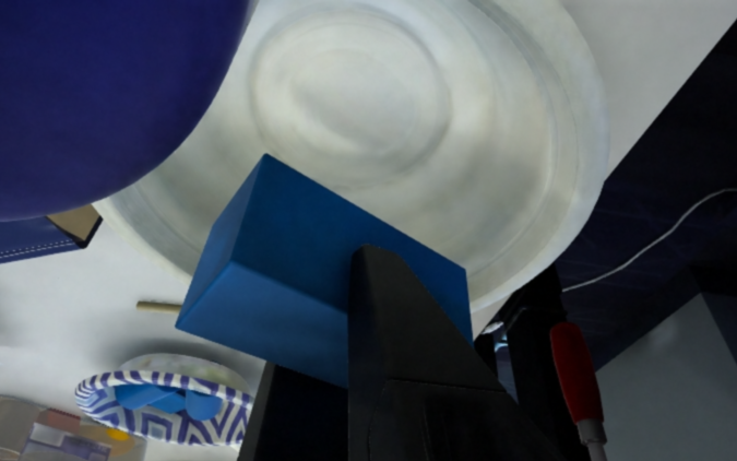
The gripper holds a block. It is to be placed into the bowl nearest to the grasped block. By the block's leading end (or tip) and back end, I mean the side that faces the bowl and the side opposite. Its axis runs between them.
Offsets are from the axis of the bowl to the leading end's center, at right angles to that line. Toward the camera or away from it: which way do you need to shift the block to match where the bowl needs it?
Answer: Away
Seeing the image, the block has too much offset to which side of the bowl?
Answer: The right
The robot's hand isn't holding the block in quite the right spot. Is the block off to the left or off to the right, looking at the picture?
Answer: It's off to the right.
